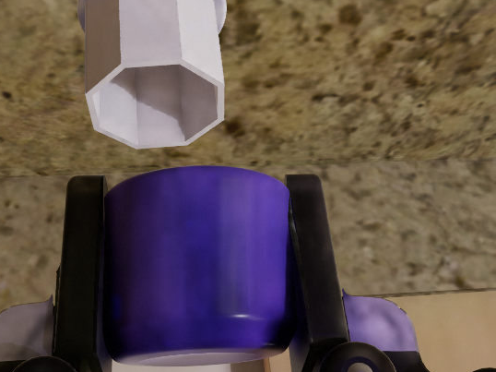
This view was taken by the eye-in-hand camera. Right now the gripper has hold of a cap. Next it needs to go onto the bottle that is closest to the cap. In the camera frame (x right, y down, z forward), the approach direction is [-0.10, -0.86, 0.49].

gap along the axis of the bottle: 25.8 mm
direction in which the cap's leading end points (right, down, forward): [-0.05, -0.96, 0.28]

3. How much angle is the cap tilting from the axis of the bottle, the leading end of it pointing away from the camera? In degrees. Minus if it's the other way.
-13

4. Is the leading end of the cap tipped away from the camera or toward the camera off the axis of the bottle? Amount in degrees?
toward, 13°
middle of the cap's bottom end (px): (197, 195)

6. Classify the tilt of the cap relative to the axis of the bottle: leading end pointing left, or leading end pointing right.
right

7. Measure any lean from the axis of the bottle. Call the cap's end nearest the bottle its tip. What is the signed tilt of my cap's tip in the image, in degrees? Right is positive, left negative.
2°
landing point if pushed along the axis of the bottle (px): (187, 92)

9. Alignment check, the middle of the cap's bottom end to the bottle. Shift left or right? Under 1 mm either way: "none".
left

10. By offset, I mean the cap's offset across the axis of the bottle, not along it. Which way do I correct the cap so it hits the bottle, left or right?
left

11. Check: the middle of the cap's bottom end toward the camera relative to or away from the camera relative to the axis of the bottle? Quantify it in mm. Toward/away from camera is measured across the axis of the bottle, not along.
toward, 4.3 mm

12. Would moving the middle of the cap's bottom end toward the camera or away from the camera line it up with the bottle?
away
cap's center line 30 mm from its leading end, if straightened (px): (210, 342)
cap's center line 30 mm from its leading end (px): (203, 351)
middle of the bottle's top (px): (157, 108)
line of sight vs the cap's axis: 72°
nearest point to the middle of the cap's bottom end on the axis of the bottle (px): (164, 209)
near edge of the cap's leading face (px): (195, 161)
